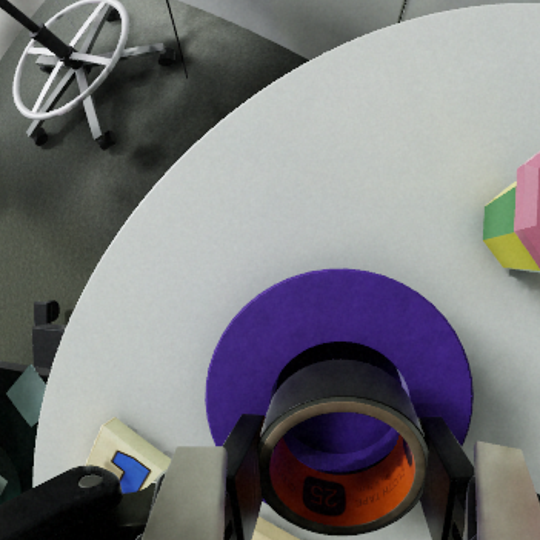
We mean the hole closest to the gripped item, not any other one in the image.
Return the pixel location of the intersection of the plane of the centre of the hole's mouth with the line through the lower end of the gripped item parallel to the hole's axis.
[340, 416]

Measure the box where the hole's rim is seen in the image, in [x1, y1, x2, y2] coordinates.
[269, 341, 410, 471]

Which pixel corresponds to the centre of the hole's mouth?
[340, 410]

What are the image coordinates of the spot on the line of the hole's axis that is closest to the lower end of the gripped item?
[340, 420]

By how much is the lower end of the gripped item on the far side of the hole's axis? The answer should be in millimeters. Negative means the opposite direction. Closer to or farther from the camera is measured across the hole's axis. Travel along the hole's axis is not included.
2

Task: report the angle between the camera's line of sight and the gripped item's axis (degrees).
29

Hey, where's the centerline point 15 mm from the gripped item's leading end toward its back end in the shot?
[340, 453]

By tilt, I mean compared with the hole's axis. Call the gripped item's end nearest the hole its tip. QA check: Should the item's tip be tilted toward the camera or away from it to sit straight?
The tip should be tilted 8° away from the camera.

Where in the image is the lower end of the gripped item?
[340, 427]
